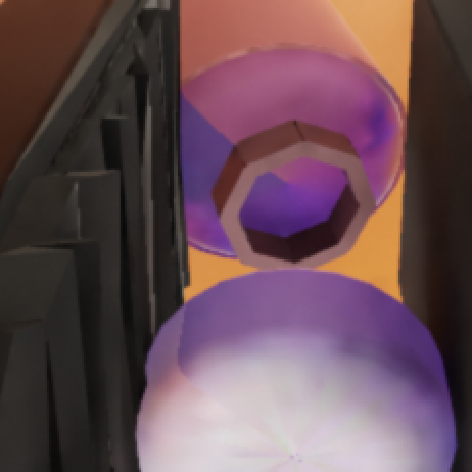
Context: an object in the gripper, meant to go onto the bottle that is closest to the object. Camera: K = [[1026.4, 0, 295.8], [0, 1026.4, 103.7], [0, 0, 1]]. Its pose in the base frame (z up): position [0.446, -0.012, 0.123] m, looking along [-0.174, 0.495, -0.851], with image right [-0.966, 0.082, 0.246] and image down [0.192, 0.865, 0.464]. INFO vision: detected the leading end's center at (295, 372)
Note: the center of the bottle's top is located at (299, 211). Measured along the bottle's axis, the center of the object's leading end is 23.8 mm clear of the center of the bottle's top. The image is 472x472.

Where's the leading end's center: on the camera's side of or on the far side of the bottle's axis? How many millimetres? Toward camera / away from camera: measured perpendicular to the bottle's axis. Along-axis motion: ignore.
Camera's side, 6.8 mm
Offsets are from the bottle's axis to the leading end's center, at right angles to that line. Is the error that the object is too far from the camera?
No
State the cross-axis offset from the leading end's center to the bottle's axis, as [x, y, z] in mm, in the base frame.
[-5.9, 5.7, 0.0]
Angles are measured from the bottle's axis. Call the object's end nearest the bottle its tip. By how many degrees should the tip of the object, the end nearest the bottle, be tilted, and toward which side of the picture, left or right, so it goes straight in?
11.3° to the left
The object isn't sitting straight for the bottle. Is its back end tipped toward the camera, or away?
Toward
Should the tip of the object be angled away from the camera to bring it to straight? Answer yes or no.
no
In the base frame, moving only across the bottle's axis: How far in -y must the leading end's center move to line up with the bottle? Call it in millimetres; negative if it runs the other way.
-5.7
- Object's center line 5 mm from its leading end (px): (295, 428)
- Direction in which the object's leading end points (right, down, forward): [-0.01, -0.39, 0.92]
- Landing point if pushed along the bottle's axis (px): (222, 169)
